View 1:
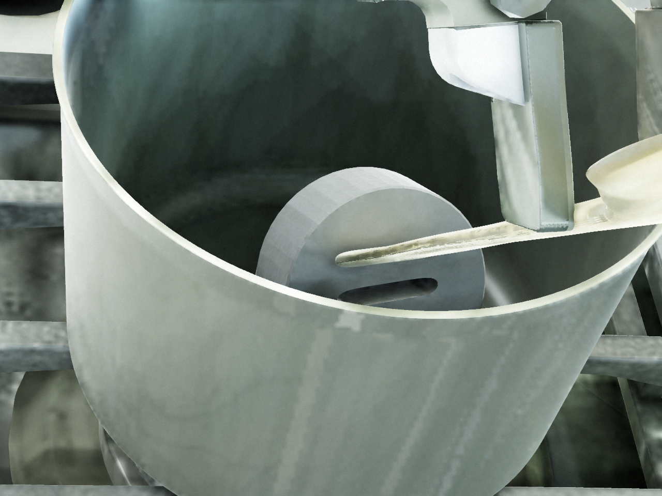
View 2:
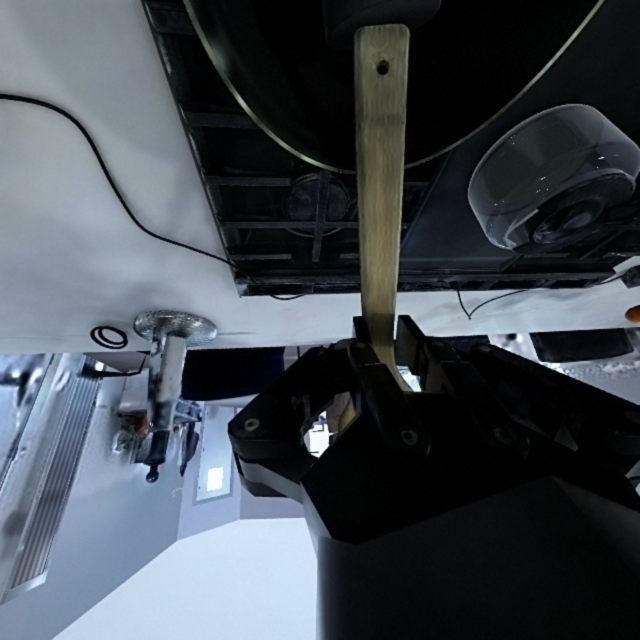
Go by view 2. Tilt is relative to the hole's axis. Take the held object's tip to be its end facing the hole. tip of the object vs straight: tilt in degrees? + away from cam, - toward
+21°
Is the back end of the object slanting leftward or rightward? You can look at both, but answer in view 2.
It slants leftward.
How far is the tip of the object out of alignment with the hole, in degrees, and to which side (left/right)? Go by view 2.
2 degrees, right
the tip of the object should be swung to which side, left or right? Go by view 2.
left
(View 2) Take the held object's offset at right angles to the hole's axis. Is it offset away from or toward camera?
Toward
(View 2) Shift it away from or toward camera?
Away
